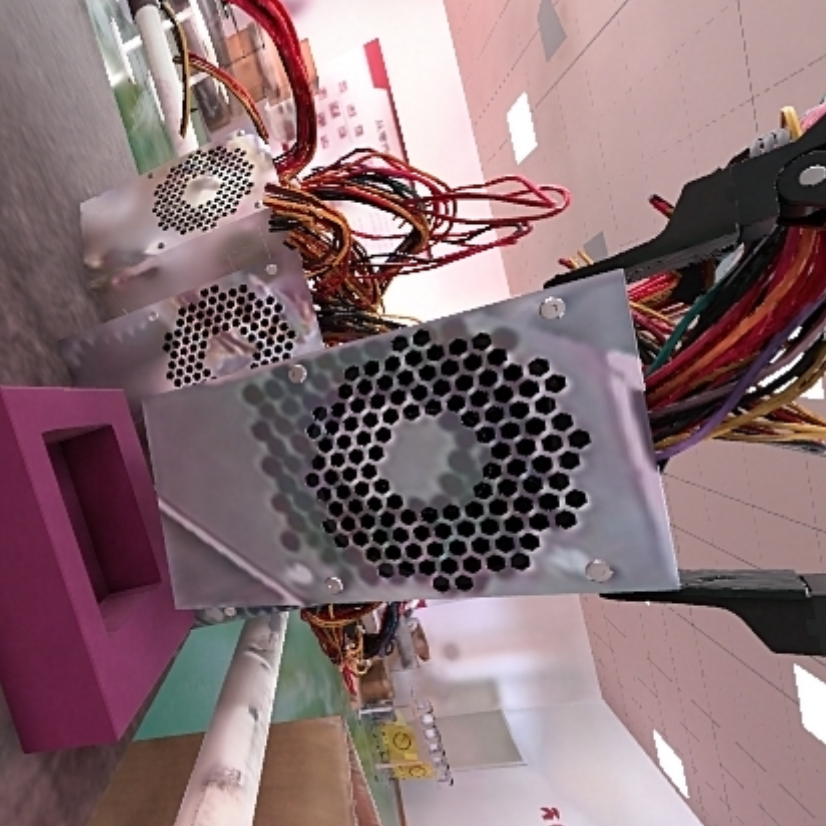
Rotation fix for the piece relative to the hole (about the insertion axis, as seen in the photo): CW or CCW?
CCW
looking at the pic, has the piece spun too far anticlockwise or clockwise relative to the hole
clockwise
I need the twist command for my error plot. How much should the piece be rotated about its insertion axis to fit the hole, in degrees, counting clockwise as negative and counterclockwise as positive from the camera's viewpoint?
7°
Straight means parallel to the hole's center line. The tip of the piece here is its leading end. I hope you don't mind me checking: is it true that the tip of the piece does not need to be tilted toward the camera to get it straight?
No
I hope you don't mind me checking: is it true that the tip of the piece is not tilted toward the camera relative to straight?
Yes
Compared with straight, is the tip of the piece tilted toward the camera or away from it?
The tip is tilted 11° away from the camera.
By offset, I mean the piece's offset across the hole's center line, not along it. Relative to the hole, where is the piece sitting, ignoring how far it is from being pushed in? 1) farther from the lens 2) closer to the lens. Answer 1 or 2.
1
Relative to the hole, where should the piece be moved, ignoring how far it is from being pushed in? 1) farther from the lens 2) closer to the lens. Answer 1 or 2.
2
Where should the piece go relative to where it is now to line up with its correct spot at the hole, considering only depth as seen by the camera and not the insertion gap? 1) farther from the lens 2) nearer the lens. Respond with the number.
2
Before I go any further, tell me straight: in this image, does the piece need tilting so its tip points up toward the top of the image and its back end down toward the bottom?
No
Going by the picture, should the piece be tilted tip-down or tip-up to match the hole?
tip-down
